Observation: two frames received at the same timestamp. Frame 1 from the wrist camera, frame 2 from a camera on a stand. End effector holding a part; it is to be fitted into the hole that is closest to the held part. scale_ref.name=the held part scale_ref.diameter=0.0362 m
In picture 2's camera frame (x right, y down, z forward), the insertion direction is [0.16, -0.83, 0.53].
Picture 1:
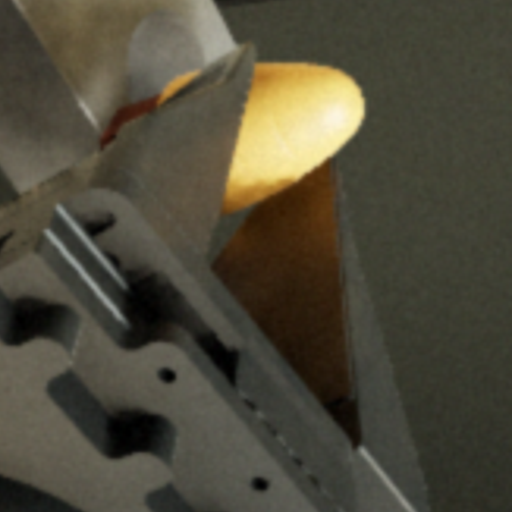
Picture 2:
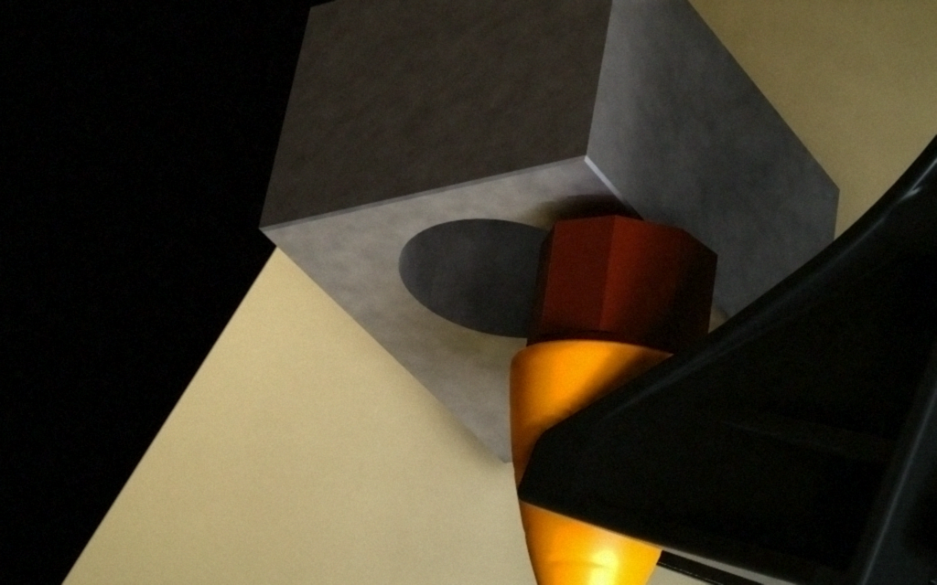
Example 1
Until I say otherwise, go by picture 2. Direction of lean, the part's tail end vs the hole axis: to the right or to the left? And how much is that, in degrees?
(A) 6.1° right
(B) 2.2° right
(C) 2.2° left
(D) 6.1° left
B
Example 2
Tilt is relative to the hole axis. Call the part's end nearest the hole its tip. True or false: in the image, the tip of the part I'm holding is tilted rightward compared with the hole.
False
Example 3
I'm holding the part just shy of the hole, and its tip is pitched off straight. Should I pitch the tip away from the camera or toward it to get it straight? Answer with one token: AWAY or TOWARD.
AWAY
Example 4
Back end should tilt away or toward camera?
toward
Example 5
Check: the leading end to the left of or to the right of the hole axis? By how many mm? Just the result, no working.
right, 21.3 mm
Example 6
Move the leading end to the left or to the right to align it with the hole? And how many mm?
left, 21.3 mm
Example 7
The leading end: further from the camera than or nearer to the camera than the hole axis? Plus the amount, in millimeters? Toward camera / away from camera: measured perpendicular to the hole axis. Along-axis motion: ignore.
nearer, 22.8 mm
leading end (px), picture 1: [139, 162]
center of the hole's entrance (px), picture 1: [168, 73]
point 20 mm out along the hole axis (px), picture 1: [223, 69]
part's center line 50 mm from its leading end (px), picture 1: [286, 116]
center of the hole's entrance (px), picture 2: [504, 280]
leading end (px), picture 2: [629, 246]
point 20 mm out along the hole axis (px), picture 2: [487, 371]
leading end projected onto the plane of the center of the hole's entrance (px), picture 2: [631, 232]
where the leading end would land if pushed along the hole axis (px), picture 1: [131, 162]
